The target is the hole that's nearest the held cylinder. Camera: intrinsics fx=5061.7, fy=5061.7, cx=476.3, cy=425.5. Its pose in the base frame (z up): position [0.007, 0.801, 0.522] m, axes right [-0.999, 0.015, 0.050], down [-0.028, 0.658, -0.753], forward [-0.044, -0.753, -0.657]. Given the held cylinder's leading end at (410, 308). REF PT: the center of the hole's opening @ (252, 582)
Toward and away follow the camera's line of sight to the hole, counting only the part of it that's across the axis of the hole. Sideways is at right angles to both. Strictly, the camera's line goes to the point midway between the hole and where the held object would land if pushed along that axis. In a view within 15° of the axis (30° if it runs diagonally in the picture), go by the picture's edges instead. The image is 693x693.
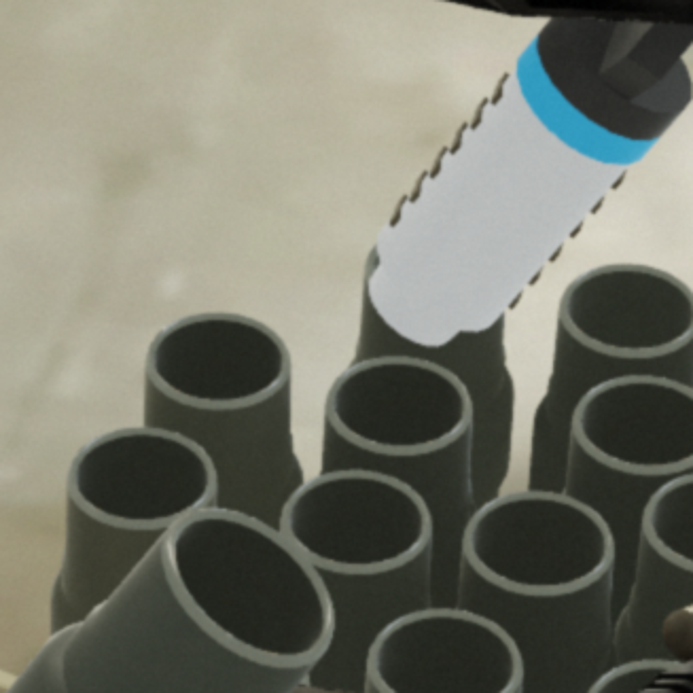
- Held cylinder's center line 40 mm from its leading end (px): (638, 38)
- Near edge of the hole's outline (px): (218, 623)
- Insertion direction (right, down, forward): [-0.54, 0.64, 0.55]
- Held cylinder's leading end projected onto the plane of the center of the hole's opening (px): (207, 553)
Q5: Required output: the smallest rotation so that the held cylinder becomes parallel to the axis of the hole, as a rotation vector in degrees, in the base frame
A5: [0, 1, 0]
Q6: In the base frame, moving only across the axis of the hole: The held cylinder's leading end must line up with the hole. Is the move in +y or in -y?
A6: +y
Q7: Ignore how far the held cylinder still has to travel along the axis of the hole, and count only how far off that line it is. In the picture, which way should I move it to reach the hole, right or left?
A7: right
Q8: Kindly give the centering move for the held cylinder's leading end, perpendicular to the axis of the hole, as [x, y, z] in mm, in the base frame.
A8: [-4.8, 1.3, -2.8]
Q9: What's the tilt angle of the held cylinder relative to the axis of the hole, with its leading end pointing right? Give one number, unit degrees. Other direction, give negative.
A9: -1
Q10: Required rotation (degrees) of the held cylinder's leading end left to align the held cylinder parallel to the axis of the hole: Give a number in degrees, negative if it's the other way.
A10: -1
